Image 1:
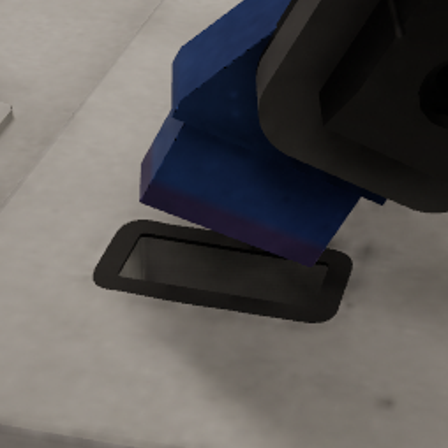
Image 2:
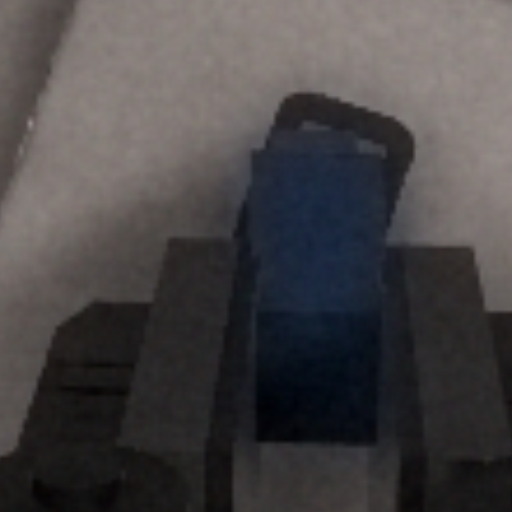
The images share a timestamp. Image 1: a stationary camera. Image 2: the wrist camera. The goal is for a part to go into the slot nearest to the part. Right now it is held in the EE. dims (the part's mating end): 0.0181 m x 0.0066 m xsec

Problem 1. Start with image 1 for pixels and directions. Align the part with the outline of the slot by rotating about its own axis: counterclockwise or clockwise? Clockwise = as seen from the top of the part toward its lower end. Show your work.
Across its lower end, its midline runs from (139, 183) to (308, 248)
Matched to the slot, that would run from (143, 168) to (307, 264)
So it's rolled about 18° counterclockwise
Answer: Clockwise
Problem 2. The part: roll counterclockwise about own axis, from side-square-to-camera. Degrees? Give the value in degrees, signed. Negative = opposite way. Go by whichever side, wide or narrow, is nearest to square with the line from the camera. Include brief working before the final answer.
Across its lower end, its midline runs from (139, 183) to (308, 248)
Square to the camera, that would run from (144, 167) to (306, 265)
So it's rolled about 20° counterclockwise
Answer: +20
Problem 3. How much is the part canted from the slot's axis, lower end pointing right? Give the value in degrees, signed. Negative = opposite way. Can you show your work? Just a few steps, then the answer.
Lower end at (226, 217)
10 mm back along its center line: (276, 138)
If it were straight, that would be at (226, 128)
The difference has a component of 50.4 px right
At about 11.01 px/mm, that's 50.4 / 11.01 = 4.6 mm
Its top leans asin(4.6 / 10) = 27° that way, so its lower end points left
Answer: -27
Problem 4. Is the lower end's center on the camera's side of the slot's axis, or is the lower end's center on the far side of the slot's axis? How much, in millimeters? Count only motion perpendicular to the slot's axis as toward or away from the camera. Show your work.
Lower end at (226, 217), slot at (224, 269)
Gap along the axis ≈ 6.1 mm
Pushed straight in, it lands at (227, 267)
Its miss has a component of 1.9 px away from the camera
Scale that way ≈ 6.16 px/mm
Offset = 1.9 / 6.16 = 0.3 mm
Answer: Far side, 0.3 mm
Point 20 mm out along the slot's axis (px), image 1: (223, 92)
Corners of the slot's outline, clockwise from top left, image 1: (140, 231), (330, 262), (314, 308), (114, 276)
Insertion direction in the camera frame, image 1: [-0.10, 0.79, 0.60]
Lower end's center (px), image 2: (312, 237)
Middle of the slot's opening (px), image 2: (307, 243)
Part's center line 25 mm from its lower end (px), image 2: (316, 366)
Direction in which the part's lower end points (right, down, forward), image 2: [-0.04, -0.31, 0.95]
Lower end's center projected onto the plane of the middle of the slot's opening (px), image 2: (311, 245)
